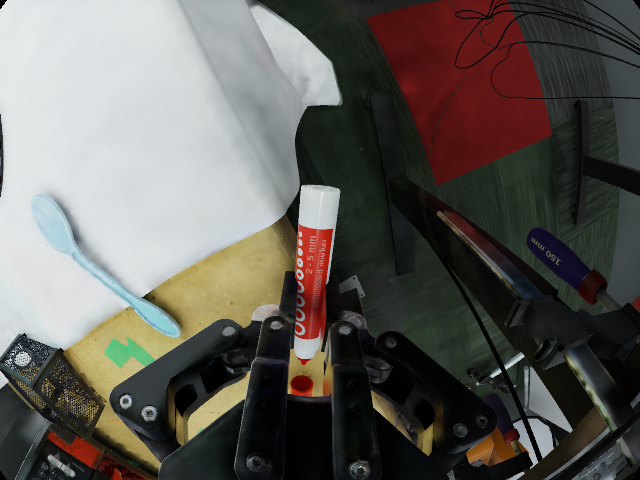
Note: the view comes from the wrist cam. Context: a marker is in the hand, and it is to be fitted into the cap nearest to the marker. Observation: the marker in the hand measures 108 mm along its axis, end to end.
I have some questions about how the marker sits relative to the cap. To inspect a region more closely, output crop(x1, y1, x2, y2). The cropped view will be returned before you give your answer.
crop(230, 310, 340, 420)
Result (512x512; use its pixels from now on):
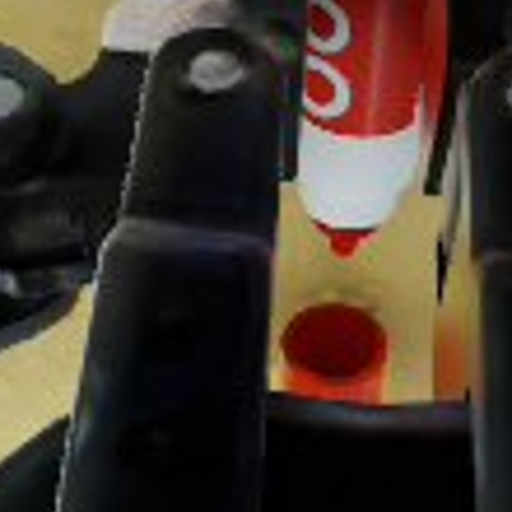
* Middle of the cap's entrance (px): (334, 343)
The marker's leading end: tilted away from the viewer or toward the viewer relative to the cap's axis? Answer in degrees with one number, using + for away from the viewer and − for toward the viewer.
-5
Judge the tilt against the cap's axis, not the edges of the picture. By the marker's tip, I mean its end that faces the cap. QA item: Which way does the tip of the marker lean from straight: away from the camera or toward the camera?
The tip leans 5° toward the camera.
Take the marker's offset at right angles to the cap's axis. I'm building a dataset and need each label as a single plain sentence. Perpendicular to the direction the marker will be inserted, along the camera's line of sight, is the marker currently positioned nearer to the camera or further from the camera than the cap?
It is positioned nearer to the camera.
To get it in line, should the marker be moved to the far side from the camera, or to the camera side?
To the far side from the camera, 4.0 mm.
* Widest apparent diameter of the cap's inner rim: 89 px
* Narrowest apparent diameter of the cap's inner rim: 68 px
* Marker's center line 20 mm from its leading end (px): (353, 138)
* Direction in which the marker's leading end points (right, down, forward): [-0.10, 0.94, 0.32]
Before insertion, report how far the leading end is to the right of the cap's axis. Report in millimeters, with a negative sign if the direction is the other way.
+0.3
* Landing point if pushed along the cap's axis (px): (335, 363)
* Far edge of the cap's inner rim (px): (337, 309)
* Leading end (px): (343, 248)
